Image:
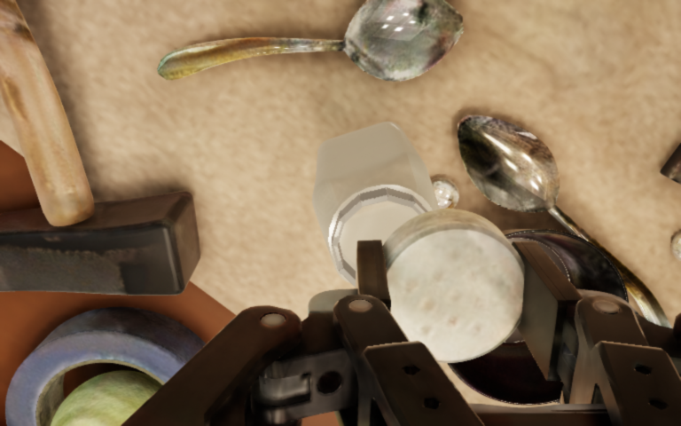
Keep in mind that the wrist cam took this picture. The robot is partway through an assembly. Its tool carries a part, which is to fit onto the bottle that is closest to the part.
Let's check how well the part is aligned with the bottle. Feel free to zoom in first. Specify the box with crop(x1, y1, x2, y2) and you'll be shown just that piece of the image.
crop(290, 90, 600, 400)
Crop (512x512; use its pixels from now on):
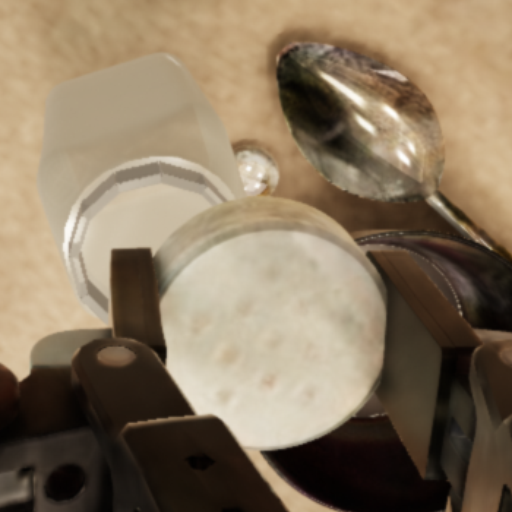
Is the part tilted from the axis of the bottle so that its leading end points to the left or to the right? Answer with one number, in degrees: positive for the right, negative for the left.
-0.7
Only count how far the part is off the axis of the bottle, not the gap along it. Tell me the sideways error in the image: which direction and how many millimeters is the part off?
Right, 15 mm
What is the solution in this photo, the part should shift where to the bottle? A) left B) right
A
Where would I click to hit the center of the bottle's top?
(157, 259)
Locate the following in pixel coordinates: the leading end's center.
(253, 304)
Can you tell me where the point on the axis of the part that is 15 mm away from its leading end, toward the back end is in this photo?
(269, 340)
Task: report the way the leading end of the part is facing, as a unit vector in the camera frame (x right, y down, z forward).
[-0.01, -0.30, 0.95]
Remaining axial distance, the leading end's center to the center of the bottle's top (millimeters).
23 mm
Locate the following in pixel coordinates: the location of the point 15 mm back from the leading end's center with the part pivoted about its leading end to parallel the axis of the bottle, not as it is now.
(268, 341)
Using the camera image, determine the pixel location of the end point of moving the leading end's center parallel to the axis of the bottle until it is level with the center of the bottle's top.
(234, 257)
